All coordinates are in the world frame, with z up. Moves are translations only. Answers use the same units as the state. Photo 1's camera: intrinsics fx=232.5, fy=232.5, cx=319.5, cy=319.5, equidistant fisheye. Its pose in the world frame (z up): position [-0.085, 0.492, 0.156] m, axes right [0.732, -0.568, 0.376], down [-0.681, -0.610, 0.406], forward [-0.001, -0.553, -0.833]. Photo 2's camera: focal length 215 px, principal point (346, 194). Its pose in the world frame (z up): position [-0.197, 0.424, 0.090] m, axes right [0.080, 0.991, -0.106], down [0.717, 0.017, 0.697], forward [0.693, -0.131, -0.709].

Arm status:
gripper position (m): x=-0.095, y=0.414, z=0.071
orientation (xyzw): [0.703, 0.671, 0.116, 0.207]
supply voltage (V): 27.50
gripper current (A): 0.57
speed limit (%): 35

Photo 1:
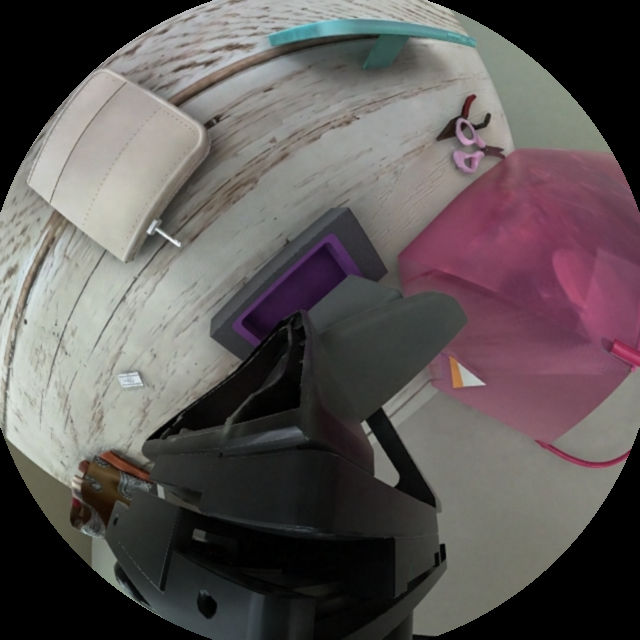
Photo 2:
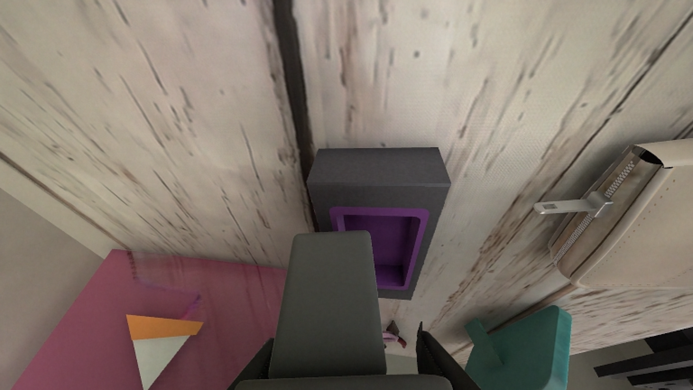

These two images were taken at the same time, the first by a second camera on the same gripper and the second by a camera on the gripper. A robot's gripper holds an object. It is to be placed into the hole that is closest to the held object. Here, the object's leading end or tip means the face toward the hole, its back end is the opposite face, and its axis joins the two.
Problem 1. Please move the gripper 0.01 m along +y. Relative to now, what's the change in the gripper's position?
x=0.000, y=0.010, z=0.000

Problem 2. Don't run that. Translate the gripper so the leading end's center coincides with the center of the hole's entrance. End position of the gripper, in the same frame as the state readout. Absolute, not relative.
x=-0.095, y=0.436, z=0.064
